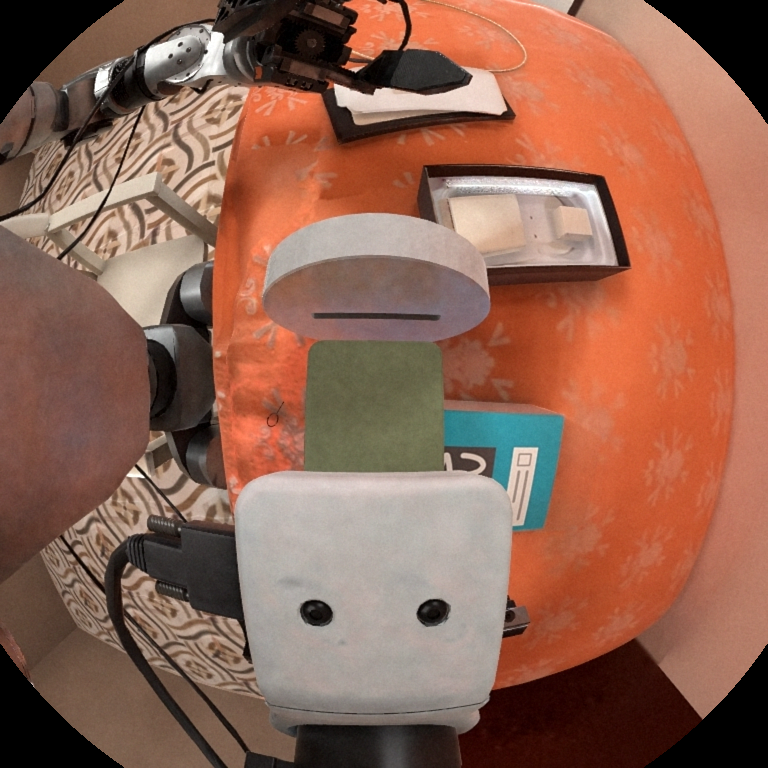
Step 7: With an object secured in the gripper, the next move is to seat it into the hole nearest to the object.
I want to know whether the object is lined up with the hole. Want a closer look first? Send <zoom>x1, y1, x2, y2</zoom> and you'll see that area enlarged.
<zoom>290, 260, 510, 480</zoom>
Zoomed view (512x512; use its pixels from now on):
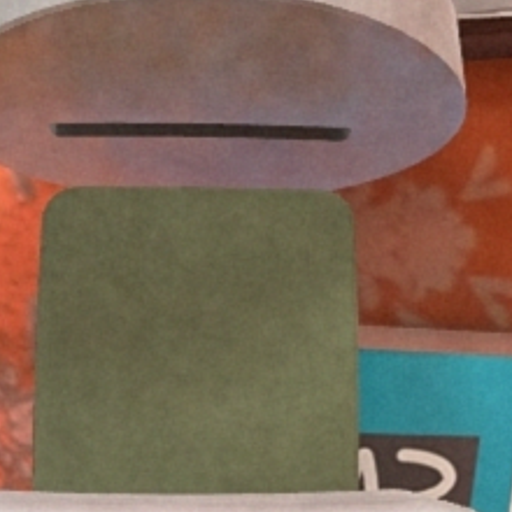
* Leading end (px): (198, 189)
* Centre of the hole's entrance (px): (199, 130)
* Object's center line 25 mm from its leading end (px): (197, 294)
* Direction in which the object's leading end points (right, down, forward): [0.01, -0.98, 0.17]
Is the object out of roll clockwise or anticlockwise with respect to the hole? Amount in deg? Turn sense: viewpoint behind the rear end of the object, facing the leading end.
0°
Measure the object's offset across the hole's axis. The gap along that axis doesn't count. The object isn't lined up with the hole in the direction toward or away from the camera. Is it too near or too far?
Too near
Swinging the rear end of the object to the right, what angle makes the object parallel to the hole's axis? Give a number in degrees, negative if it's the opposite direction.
0
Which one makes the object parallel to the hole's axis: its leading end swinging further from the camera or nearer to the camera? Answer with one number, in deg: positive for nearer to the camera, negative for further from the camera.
1
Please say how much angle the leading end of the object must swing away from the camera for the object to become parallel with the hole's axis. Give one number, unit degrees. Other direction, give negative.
-1
